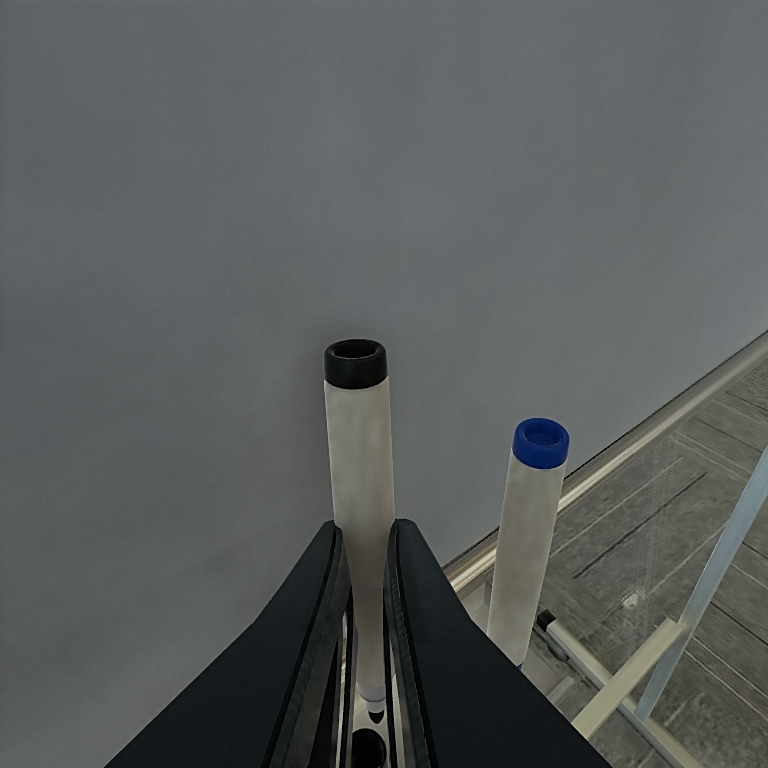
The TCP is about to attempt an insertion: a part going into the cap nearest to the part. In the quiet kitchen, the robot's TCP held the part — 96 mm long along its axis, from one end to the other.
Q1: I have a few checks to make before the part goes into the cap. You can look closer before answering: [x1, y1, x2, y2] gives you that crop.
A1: [280, 588, 460, 768]
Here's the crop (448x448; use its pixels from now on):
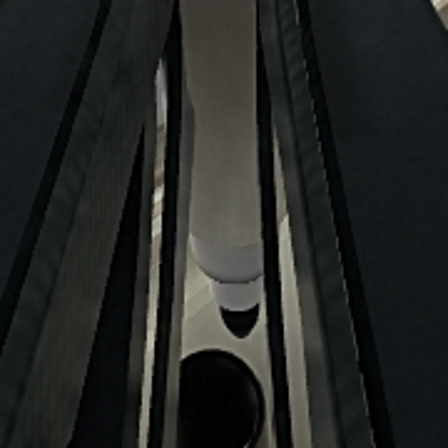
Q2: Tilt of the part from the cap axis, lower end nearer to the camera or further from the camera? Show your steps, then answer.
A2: If it were straight, the part would be seen about 21° from end-on
It's seen about 31° from end-on
Its back end leans 31 - 21 = 10° further from the camera, so its lower end points nearer to the camera
Answer: nearer
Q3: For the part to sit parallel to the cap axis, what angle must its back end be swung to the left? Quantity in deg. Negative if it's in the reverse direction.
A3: 1
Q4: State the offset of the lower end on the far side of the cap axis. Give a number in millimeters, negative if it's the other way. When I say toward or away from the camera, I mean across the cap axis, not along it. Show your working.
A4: Lower end at [241, 331], cap at [209, 408]
Gap along the axis ≈ 3.3 mm
Pushed straight in, it lands at [242, 346]
Its miss has a component of 56.4 px further from the camera
Scale that way ≈ 11.8 px/mm
Offset = 56.4 / 11.8 = 4.8 mm
Answer: 4.8
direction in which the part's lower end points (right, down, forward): [0.03, 0.90, 0.44]
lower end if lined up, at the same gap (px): [207, 394]
